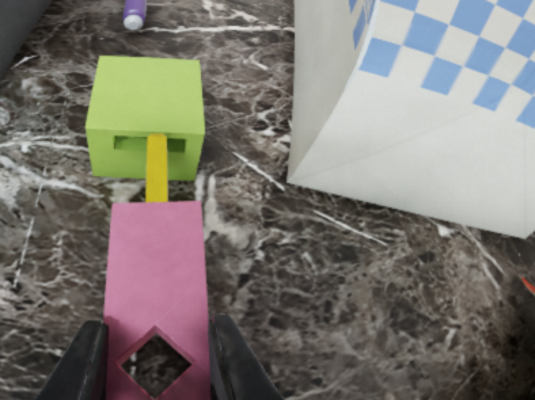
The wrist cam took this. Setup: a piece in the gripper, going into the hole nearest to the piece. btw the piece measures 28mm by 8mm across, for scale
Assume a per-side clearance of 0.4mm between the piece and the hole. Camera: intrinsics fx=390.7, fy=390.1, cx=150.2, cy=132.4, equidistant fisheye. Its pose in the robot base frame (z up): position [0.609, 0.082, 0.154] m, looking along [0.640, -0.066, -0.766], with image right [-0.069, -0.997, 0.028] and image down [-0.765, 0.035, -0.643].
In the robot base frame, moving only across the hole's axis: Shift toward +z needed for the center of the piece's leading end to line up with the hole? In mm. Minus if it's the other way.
-8.8

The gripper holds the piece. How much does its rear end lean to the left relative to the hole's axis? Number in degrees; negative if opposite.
-1

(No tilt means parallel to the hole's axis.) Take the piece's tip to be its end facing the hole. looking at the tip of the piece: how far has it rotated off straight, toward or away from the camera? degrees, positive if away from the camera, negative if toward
+3°

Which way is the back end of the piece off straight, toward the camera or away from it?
Toward the camera, by 3°.

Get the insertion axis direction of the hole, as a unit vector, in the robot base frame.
[0.99, -0.11, 0.00]

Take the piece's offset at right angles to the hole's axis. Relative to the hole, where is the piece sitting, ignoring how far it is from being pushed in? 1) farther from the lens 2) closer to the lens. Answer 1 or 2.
2

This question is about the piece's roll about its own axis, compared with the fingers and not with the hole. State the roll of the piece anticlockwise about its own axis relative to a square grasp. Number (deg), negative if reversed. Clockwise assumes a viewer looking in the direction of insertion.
2

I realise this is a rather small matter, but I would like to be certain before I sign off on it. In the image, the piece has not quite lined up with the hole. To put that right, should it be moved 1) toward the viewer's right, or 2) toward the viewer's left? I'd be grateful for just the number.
2

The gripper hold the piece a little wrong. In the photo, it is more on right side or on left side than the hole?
Right side

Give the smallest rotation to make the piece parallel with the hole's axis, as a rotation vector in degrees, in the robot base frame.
[0, -3, -1]

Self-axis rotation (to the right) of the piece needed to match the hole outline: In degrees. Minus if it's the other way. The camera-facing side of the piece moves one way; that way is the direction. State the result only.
5

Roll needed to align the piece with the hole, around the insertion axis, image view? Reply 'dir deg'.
cw 5

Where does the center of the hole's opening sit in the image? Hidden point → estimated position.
(149, 144)

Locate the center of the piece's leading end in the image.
(157, 137)

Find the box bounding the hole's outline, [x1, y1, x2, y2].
[112, 135, 187, 152]

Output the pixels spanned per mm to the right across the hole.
2.5

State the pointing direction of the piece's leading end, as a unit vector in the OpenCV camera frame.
[0.01, -0.73, 0.69]

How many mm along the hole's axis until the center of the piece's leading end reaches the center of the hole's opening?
3.5 mm

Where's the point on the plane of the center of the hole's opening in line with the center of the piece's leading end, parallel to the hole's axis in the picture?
(157, 130)

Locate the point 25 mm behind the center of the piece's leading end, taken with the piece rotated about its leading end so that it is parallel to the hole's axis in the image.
(155, 195)

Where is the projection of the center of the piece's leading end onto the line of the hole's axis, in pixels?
(149, 151)

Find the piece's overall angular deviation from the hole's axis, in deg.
4
